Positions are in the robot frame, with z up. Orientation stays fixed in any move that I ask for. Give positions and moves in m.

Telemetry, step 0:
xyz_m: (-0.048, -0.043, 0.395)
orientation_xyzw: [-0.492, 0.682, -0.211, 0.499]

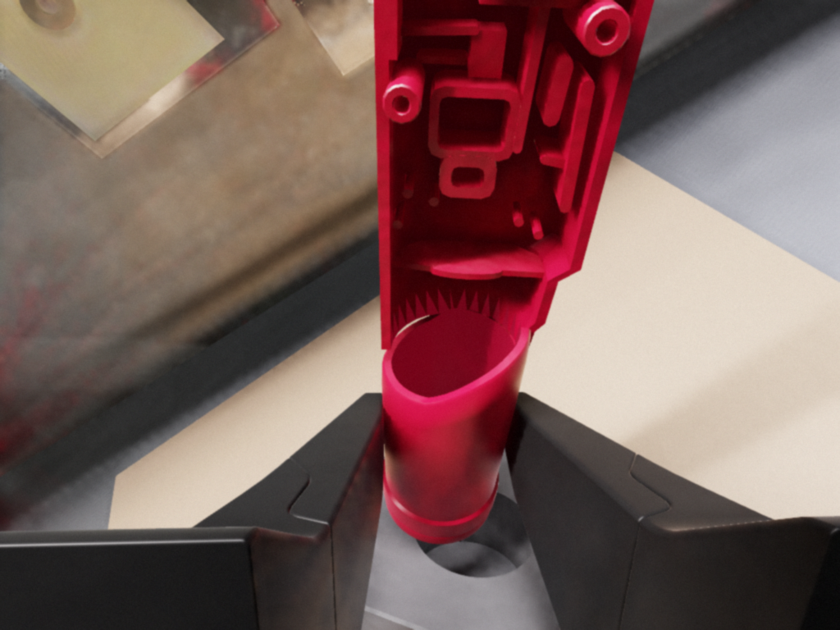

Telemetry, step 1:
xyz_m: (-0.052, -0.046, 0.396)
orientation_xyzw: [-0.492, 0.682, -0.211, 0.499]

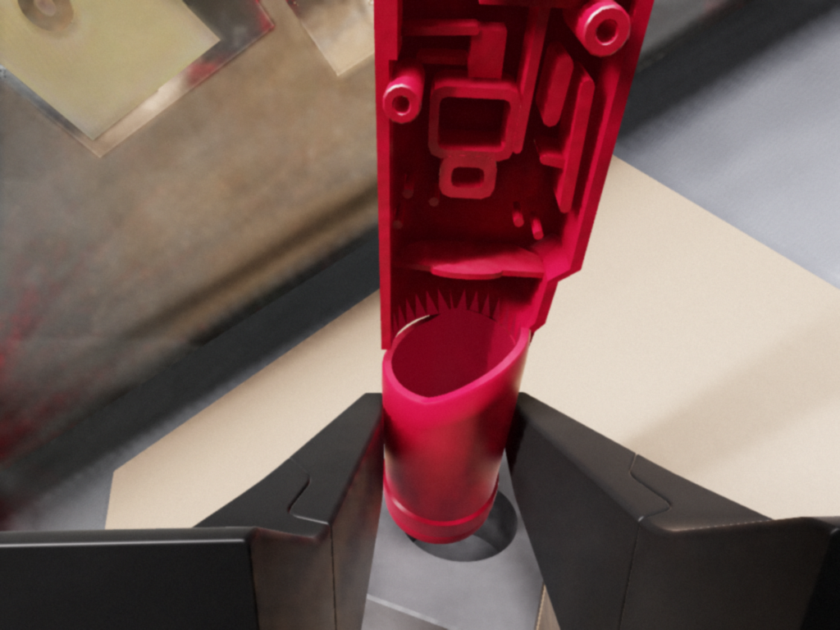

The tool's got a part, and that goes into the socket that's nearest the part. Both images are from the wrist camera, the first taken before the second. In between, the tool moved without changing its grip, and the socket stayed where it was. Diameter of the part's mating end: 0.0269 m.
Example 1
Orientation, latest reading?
[-0.492, 0.682, -0.211, 0.499]

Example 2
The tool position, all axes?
(-0.052, -0.046, 0.396)
